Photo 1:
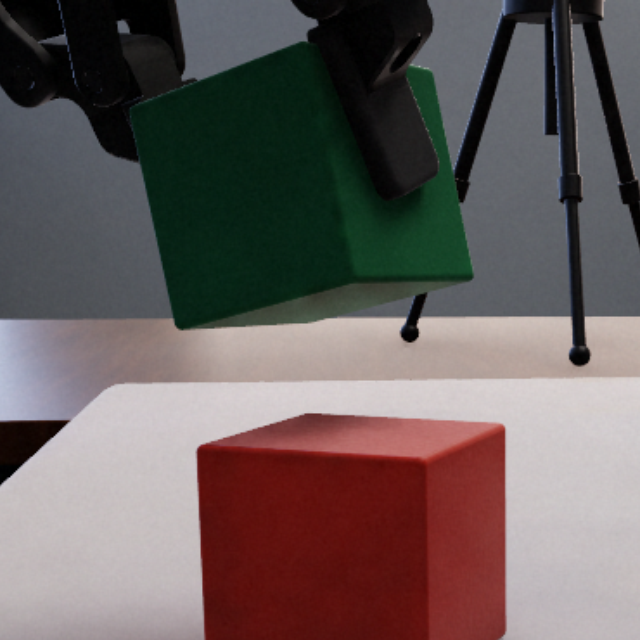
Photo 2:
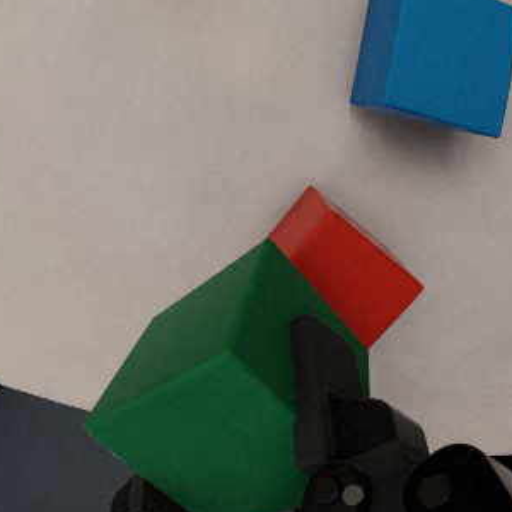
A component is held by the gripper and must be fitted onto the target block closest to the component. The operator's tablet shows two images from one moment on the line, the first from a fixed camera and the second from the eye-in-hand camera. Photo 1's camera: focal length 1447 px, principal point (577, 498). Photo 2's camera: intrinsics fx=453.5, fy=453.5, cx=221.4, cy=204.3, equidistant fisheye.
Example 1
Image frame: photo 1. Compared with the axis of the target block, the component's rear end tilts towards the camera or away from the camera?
Away

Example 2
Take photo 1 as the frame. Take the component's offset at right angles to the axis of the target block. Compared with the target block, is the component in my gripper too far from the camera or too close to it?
It's too far from the camera.

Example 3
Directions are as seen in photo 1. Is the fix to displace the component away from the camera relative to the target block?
No

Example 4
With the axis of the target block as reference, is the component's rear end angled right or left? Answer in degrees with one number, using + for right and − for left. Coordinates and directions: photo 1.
-10

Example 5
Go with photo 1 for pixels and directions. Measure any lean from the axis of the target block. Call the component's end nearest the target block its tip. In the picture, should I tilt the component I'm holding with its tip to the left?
Yes

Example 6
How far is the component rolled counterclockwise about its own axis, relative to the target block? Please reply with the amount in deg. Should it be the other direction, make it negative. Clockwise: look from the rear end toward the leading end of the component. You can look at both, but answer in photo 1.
-11
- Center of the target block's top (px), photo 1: (358, 432)
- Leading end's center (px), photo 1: (329, 305)
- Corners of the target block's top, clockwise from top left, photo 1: (192, 444), (305, 411), (508, 422), (424, 458)
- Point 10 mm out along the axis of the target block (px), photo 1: (357, 385)
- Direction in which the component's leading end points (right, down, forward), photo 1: [0.20, 0.98, 0.05]
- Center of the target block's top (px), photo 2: (337, 302)
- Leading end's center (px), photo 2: (258, 336)
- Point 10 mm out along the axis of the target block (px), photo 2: (342, 315)
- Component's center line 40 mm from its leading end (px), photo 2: (227, 433)
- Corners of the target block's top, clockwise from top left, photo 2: (331, 209), (426, 288), (339, 380), (241, 314)
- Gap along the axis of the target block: 24.7 mm
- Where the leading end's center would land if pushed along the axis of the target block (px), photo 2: (255, 302)
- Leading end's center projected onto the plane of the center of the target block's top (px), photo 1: (332, 413)
